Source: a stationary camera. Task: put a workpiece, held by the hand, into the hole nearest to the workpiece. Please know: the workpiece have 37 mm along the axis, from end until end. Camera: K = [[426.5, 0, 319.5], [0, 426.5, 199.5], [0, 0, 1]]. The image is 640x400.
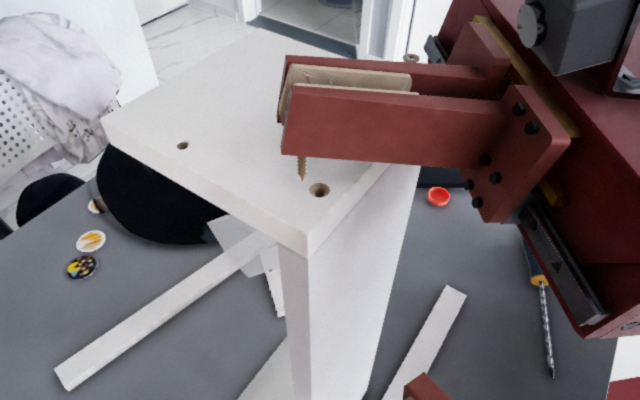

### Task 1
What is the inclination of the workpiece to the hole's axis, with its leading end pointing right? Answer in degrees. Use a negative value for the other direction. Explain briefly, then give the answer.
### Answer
Leading end at (302, 181)
10 mm back along its center line: (301, 161)
If it were straight, that would be at (301, 161)
The difference has a component of 0.1 px right
At about 2.9 px/mm, that's 0.1 / 2.9 = 0.0 mm
Its back end leans asin(0.0 / 10) = 0° that way
=> 0
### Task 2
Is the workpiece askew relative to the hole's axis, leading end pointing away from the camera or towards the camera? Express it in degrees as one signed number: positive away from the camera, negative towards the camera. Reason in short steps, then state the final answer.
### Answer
If it were straight, the workpiece would be seen about 45° from end-on
It's seen about 46° from end-on
Its back end leans 46 - 45 = 1° away from the camera, so its leading end points towards the camera
=> -1
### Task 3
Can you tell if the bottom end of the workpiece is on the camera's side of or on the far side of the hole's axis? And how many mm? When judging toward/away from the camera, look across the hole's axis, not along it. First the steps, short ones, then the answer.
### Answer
Leading end at (302, 181), hole at (319, 190)
Gap along the axis ≈ 4.5 mm
Pushed straight in, it lands at (302, 190)
Its miss has a component of 0.2 px towards the camera
Scale that way ≈ 1.94 px/mm
Offset = 0.2 / 1.94 = 0.1 mm
=> 0.1 mm to the camera's side
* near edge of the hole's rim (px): (319, 196)
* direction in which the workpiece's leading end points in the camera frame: [-0.01, 0.68, 0.73]
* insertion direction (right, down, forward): [-0.01, 0.68, 0.73]
